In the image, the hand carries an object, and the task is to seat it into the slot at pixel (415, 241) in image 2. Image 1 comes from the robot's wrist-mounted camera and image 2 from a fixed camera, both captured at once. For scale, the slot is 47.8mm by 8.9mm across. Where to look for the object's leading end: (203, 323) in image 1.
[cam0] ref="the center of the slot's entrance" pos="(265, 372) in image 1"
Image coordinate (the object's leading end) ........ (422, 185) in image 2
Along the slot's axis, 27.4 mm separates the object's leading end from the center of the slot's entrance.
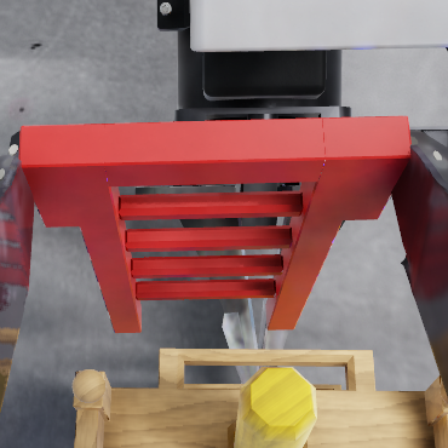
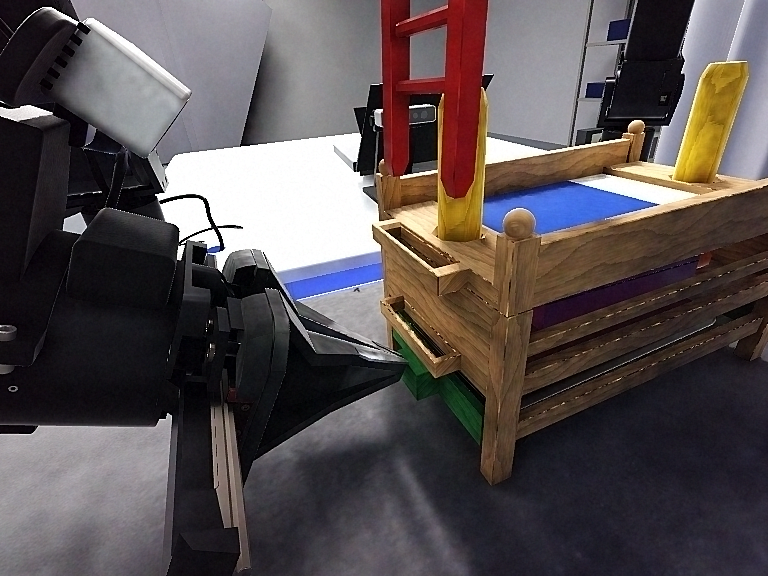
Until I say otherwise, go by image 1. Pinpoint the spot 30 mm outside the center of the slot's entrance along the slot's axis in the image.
(272, 340)
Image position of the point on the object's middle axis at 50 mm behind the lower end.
(207, 258)
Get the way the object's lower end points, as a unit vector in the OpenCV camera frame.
[0.03, 0.33, 0.94]
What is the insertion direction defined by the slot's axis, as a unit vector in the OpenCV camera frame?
[0.06, 0.39, 0.92]
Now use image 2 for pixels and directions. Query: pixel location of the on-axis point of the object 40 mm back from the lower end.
(425, 43)
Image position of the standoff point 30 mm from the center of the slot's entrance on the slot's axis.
(412, 165)
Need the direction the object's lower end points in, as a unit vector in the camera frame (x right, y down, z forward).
[0.02, 0.90, 0.44]
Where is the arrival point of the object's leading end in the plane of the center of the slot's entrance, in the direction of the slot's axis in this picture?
(424, 260)
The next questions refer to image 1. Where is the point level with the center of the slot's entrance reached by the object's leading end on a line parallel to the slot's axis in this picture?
(204, 354)
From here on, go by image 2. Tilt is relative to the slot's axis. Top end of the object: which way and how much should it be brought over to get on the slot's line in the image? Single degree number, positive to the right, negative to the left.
-3°
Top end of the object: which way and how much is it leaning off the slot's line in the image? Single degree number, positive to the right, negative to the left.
3°
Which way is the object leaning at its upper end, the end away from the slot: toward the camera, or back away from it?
Back away from it
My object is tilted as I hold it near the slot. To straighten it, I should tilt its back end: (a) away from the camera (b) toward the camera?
b
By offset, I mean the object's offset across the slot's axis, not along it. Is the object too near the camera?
Yes
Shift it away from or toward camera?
Away
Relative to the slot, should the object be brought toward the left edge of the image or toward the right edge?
It should be brought toward the left edge.
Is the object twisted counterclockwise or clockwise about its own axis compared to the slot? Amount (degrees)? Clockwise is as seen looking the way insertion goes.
counterclockwise, 2°
